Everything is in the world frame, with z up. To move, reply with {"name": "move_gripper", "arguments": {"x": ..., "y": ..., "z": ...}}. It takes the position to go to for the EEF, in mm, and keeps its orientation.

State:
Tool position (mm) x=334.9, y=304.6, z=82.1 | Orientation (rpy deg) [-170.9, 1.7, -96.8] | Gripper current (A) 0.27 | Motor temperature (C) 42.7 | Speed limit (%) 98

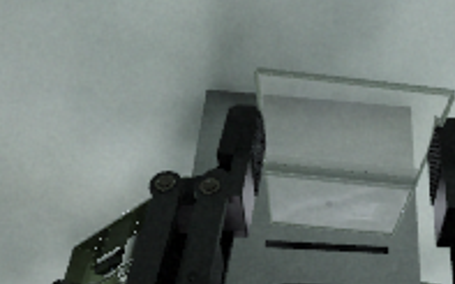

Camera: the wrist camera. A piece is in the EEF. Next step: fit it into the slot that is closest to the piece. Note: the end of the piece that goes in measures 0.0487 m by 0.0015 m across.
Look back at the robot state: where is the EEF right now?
x=334.9, y=304.6, z=82.1
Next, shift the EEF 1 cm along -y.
{"name": "move_gripper", "arguments": {"x": 334.9, "y": 294.6, "z": 82.1}}
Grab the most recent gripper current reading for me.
0.27 A
